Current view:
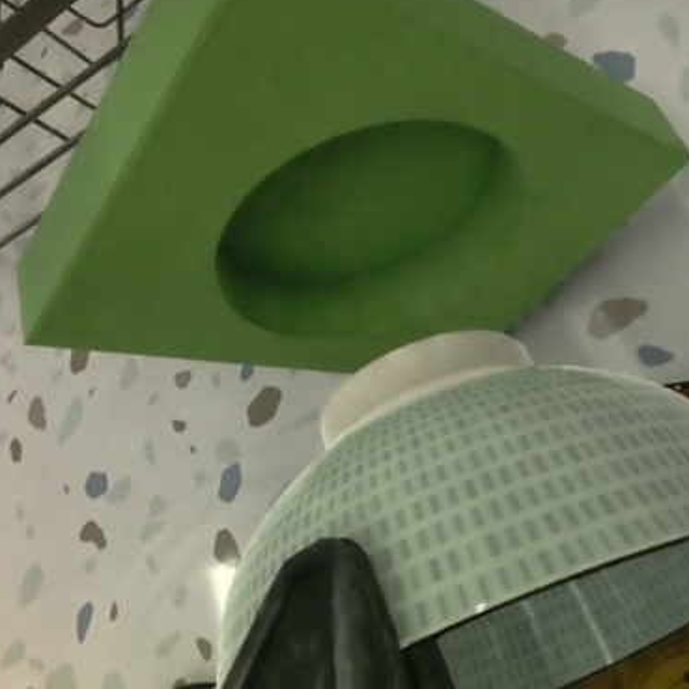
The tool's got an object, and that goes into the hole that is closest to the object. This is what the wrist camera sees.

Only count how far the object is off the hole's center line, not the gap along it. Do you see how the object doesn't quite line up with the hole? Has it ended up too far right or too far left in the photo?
It's ended up too far left.
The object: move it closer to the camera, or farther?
Farther
